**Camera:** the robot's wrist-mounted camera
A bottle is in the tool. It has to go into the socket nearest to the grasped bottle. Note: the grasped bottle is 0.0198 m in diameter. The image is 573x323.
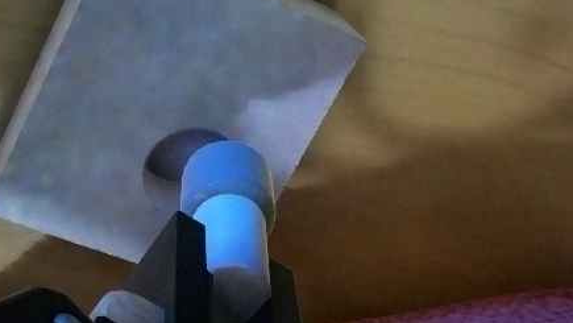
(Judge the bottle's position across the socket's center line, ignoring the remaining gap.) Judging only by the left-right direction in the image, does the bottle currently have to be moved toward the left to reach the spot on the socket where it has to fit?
Yes

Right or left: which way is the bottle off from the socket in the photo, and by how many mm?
Right, 7.3 mm

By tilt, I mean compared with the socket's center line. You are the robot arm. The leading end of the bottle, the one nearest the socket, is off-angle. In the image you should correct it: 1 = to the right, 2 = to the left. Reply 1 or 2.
2

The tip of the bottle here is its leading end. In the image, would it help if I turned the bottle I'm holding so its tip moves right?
No

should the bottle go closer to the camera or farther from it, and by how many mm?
farther from the camera, 9.3 mm

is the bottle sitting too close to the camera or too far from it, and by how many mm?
too close to the camera, 9.3 mm
